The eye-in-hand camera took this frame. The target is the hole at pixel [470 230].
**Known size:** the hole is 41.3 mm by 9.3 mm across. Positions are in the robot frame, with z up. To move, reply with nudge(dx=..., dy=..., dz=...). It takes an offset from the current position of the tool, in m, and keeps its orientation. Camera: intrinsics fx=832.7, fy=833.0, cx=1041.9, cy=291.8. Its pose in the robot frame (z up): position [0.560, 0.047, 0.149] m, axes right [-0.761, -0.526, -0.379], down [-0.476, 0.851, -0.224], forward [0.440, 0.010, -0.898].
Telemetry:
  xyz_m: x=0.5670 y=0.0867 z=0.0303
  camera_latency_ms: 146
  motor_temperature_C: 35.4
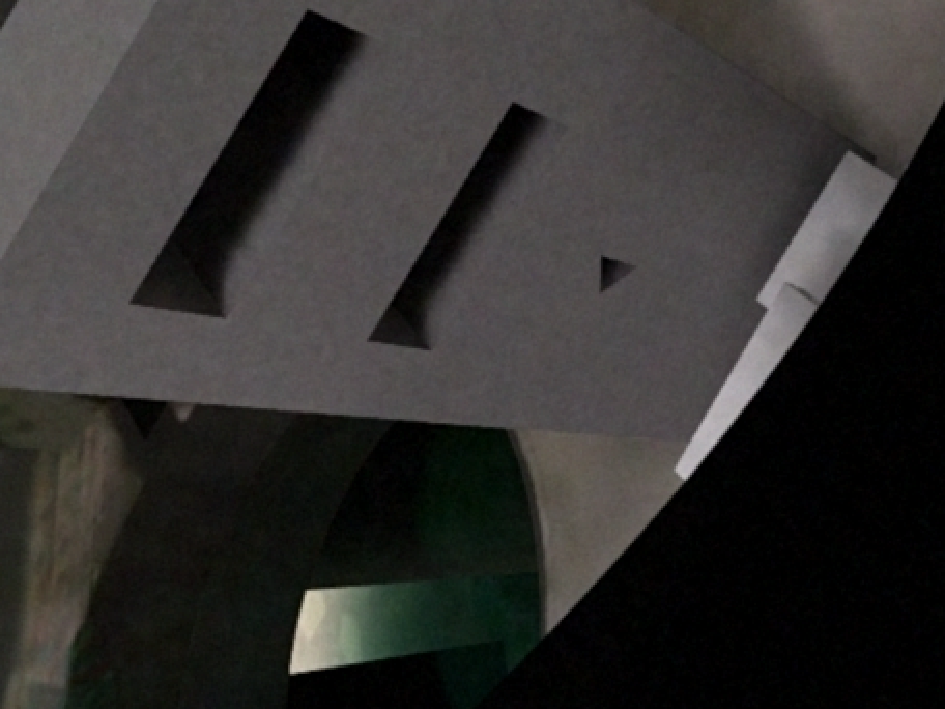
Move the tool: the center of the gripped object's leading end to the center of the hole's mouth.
nudge(dx=0.0341, dy=-0.0009, dz=0.0289)

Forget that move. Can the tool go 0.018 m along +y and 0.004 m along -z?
nudge(dx=0.0000, dy=0.0180, dz=-0.0040)

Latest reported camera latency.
146 ms
